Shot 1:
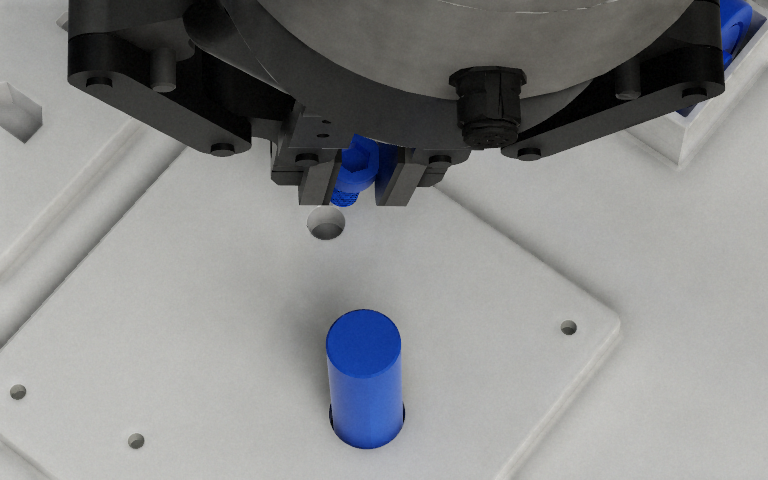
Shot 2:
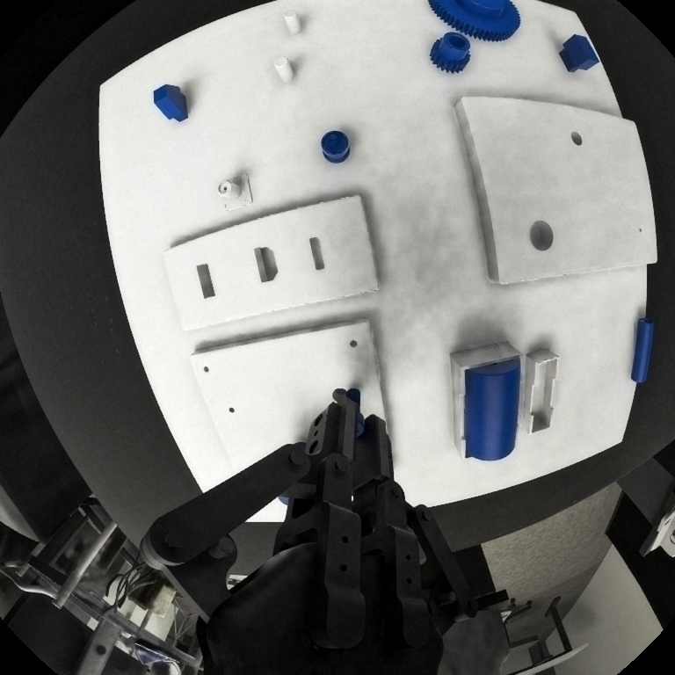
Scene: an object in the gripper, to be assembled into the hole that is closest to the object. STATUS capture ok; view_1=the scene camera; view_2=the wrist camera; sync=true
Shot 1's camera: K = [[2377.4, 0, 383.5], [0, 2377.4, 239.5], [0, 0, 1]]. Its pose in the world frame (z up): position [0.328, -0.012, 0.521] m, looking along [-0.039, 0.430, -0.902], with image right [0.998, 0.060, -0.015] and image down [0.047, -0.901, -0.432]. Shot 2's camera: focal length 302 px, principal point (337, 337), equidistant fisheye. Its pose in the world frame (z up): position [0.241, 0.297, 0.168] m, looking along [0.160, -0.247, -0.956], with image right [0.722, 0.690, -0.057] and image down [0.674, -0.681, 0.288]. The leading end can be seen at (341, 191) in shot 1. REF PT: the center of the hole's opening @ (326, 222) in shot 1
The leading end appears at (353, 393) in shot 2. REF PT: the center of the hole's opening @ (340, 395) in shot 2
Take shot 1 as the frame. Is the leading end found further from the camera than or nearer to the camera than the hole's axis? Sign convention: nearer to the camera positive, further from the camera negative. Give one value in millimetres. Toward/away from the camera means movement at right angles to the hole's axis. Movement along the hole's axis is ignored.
-7
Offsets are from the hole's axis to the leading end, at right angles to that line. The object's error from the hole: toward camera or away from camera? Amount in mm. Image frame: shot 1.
Away from camera, 7 mm.
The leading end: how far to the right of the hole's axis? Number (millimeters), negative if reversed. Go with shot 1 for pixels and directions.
+4
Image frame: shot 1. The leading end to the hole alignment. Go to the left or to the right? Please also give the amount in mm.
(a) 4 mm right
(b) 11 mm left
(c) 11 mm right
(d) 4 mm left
d
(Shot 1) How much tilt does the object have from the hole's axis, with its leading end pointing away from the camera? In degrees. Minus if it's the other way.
+11
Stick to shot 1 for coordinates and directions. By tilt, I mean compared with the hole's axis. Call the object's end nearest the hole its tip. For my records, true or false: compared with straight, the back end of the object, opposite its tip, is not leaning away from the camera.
True
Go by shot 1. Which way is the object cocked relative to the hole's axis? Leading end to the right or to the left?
left
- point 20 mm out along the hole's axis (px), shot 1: (322, 184)
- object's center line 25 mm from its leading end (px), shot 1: (352, 161)
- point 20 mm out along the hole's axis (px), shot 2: (338, 413)
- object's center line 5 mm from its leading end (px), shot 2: (352, 399)
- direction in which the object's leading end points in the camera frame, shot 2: [0.08, -0.50, 0.86]
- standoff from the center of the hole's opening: 3 mm
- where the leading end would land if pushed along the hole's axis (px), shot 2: (353, 391)
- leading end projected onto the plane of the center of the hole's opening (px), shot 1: (342, 195)
